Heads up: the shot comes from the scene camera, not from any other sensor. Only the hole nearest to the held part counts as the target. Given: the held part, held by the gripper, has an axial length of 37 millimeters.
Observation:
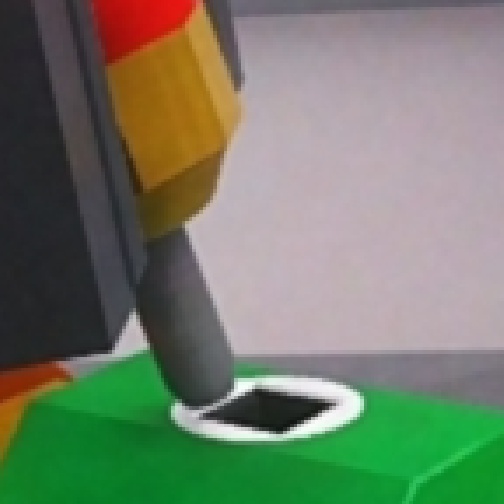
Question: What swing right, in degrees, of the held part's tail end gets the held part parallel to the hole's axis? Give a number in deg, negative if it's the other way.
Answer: 16.8
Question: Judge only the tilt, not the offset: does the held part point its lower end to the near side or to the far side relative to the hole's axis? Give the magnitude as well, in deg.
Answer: far side, 3.0 deg
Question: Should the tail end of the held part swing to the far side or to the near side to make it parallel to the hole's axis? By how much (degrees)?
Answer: far side, 3.0 deg
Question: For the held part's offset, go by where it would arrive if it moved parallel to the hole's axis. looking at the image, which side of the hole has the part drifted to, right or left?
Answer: left
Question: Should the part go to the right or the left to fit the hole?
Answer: It should go to the right.
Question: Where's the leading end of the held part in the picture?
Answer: (210, 398)
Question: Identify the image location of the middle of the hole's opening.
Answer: (267, 407)
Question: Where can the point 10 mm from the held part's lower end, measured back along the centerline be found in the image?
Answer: (158, 264)
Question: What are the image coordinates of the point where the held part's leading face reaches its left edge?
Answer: (178, 409)
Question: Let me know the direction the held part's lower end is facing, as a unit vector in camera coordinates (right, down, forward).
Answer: [0.36, 0.88, 0.32]
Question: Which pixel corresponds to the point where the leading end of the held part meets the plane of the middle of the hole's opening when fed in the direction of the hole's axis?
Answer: (212, 421)
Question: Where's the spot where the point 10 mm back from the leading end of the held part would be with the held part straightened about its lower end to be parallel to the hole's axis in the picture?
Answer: (202, 253)
